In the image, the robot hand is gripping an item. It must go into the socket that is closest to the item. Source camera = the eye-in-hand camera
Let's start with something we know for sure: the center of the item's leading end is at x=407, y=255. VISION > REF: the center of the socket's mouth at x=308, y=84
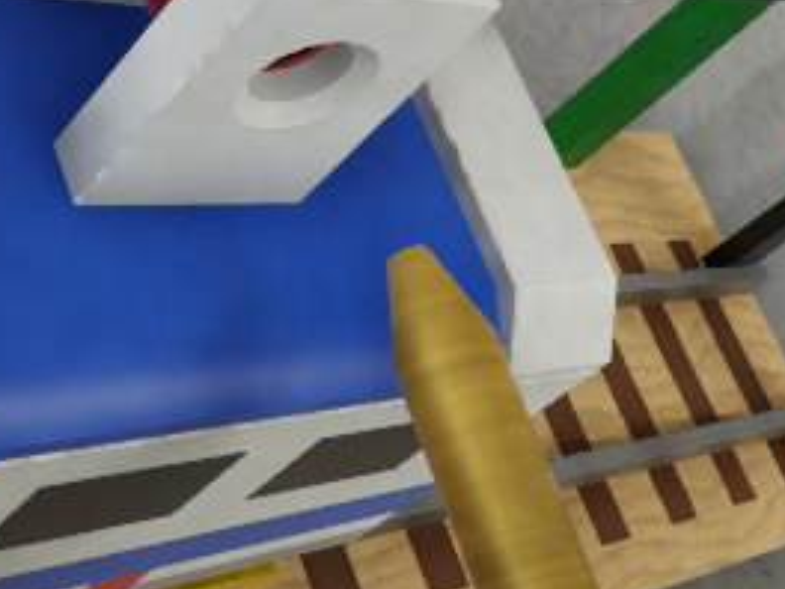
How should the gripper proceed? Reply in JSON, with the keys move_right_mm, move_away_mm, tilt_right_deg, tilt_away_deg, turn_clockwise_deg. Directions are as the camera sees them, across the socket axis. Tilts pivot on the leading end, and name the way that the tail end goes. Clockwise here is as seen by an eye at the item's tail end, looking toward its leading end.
{"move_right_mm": -2.2, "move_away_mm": -4.2, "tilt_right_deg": 1, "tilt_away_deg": 0, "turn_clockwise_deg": 0}
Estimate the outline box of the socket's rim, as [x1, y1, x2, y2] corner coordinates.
[243, 46, 371, 119]
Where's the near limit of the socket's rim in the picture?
x=295, y=54
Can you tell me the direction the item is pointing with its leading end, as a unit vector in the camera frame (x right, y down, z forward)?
[-0.38, -0.86, 0.34]
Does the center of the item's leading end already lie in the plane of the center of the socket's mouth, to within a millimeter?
no
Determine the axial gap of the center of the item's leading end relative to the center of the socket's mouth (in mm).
14 mm
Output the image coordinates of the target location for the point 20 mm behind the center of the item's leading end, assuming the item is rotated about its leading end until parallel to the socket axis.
x=506, y=501
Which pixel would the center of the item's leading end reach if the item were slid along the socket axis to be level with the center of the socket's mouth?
x=343, y=96
